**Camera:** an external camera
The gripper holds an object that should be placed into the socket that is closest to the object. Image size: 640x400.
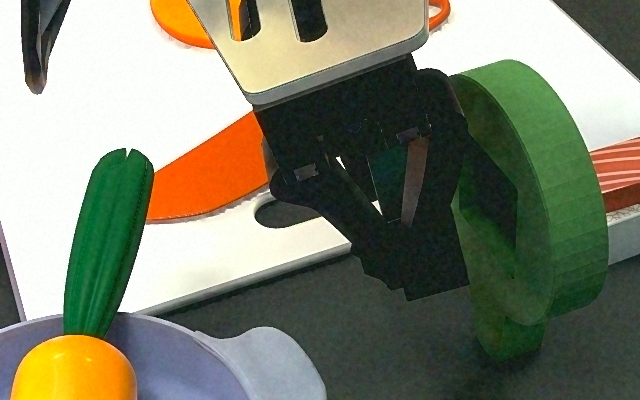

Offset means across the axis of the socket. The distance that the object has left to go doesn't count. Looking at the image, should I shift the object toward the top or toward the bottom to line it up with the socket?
Shift it toward the bottom of the image.

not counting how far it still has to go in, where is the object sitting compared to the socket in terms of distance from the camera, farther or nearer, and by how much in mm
farther, 2.8 mm

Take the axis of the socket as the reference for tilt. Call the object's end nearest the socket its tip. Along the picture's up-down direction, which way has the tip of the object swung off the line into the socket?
Downward

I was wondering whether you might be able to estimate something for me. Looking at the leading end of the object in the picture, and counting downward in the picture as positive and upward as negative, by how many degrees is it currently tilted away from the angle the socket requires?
+3°

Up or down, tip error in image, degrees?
Down 3°

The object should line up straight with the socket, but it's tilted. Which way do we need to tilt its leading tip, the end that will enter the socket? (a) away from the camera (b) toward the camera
a
